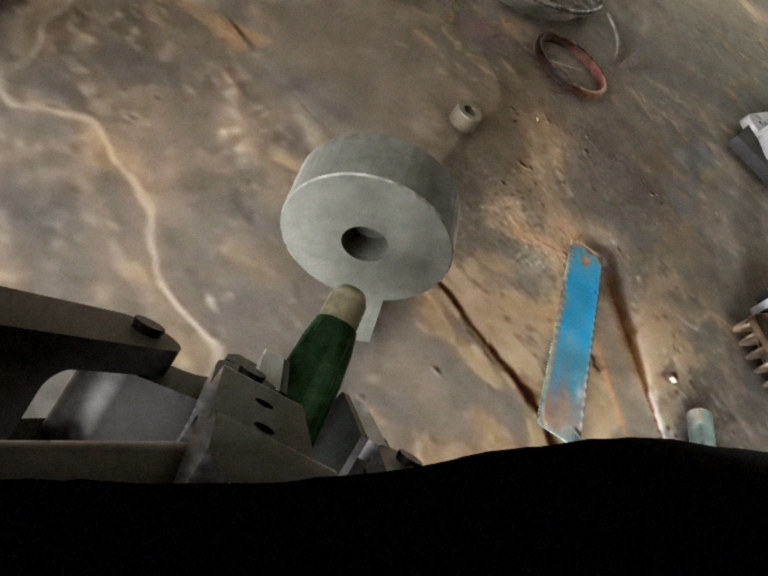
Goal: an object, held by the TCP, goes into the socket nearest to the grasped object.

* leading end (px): (353, 290)
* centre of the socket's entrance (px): (364, 244)
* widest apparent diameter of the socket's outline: 49 px
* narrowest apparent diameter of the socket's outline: 33 px
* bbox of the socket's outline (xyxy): [341, 226, 388, 261]
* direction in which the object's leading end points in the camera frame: [0.37, -0.80, 0.48]
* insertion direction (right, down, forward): [0.20, -0.75, 0.63]
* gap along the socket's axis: 26.4 mm
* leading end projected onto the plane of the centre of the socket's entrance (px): (373, 226)
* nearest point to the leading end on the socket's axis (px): (345, 307)

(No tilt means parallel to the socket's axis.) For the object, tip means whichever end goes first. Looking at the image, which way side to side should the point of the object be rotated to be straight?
Left

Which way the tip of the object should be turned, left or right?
It should be turned to the left.

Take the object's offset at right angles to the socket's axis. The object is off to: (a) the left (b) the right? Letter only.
b

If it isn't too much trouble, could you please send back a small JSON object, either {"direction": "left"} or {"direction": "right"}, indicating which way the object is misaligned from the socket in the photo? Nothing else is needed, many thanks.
{"direction": "right"}

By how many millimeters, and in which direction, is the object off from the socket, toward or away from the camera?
9.1 mm toward the camera

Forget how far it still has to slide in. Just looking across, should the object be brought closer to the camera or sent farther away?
farther away

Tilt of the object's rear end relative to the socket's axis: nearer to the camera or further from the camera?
further

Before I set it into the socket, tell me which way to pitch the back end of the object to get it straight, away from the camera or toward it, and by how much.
Toward the camera by 10.4°
